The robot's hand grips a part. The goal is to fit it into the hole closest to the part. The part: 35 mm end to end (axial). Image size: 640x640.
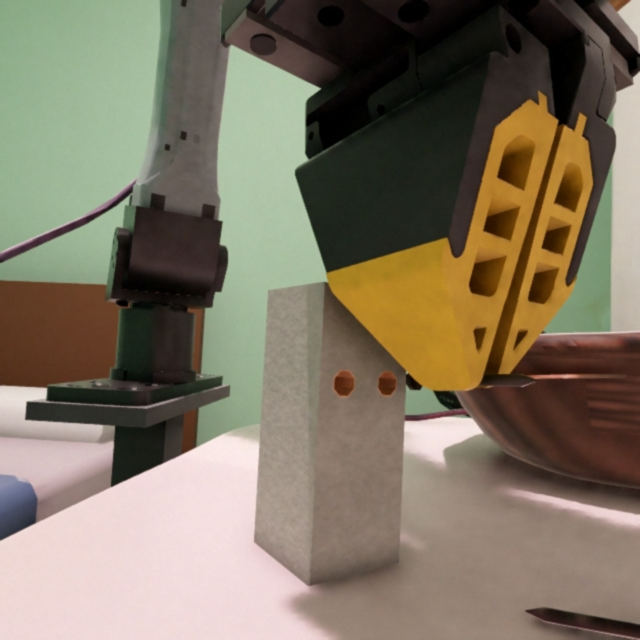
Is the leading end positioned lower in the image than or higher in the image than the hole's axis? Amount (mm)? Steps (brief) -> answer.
Leading end at (412, 379), hole at (387, 383)
Gap along the axis ≈ 7.3 mm
Pushed straight in, it lands at (394, 377)
Its miss has a component of 6.9 px up in the image
Scale that way ≈ 3.59 px/mm
Offset = 6.9 / 3.59 = 1.9 mm
Answer: 1.9 mm higher
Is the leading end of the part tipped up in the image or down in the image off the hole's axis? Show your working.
Leading end at (412, 379)
30 mm back along its center line: (517, 380)
If it were straight, that would be at (510, 390)
The difference has a component of 11.5 px up in the image
At about 4.56 px/mm, that's 11.5 / 4.56 = 2.5 mm
Its tail end leans asin(2.5 / 30) = 5° that way, so its leading end points down in the image
Answer: Down
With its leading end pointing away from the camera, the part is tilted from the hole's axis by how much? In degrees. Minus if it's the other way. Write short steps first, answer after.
If it were straight, the part would be seen about 44° from end-on
It's seen about 50° from end-on
Its tail end leans 50 - 44 = 6° farther from the camera, so its leading end points closer to the camera
Answer: -6
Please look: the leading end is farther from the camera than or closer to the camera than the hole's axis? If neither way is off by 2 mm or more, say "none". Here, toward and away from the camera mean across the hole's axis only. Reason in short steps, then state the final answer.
Leading end at (412, 379), hole at (387, 383)
Gap along the axis ≈ 7.3 mm
Pushed straight in, it lands at (394, 377)
Its miss has a component of 6.6 px farther from the camera
Scale that way ≈ 2.69 px/mm
Offset = 6.6 / 2.69 = 2.5 mm
Answer: Farther
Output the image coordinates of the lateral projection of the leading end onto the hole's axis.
(405, 386)
